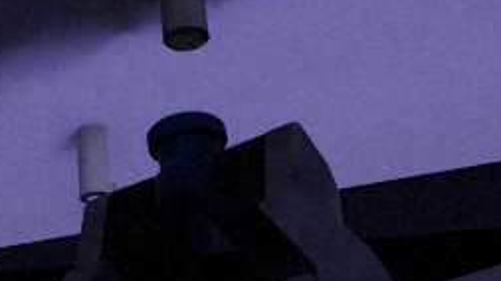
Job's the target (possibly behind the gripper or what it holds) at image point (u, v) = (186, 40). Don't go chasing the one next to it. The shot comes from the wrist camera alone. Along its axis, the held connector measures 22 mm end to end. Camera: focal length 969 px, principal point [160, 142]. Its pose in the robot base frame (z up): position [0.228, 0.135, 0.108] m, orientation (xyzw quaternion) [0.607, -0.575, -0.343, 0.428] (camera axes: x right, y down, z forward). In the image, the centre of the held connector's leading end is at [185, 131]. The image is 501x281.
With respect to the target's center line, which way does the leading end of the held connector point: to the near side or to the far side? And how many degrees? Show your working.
Leading end at [185, 131]
20 mm back along its center line: [201, 236]
If it were straight, that would be at [196, 242]
The difference has a component of 4.4 px to the near side
At about 1.85 px/mm, that's 4.4 / 1.85 = 2.4 mm
Its rear end leans asin(2.4 / 20) = 7° that way, so its leading end points to the far side
=> 7° to the far side
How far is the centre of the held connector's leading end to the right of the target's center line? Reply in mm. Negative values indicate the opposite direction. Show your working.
Leading end at [185, 131], target at [186, 40]
Gap along the axis ≈ 17.8 mm
Pushed straight on, it lands at [177, 41]
Its miss has a component of 8.9 px left
Scale that way ≈ 5.56 px/mm
Offset = 8.9 / 5.56 = 1.6 mm
=> -1.6
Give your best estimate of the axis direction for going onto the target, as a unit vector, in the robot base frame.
[0.00, 0.00, -1.00]
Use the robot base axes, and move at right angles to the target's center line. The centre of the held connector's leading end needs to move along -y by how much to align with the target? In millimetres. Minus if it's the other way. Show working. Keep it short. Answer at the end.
Move right ≈ 1.6 mm, along [0.17, -0.99, 0.00]
Move to the far side ≈ 0.0 mm, along [-0.99, -0.17, 0.00]
y: 1.6 × -0.99 + 0.0 × -0.17 = -1.6 mm
=> 1.6
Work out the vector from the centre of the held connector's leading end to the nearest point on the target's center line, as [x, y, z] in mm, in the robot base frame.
[0.2, -1.6, 0.0]
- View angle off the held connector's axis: 59°
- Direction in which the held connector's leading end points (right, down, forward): [-0.11, -0.86, 0.50]
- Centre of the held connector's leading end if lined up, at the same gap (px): [195, 130]
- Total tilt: 7°
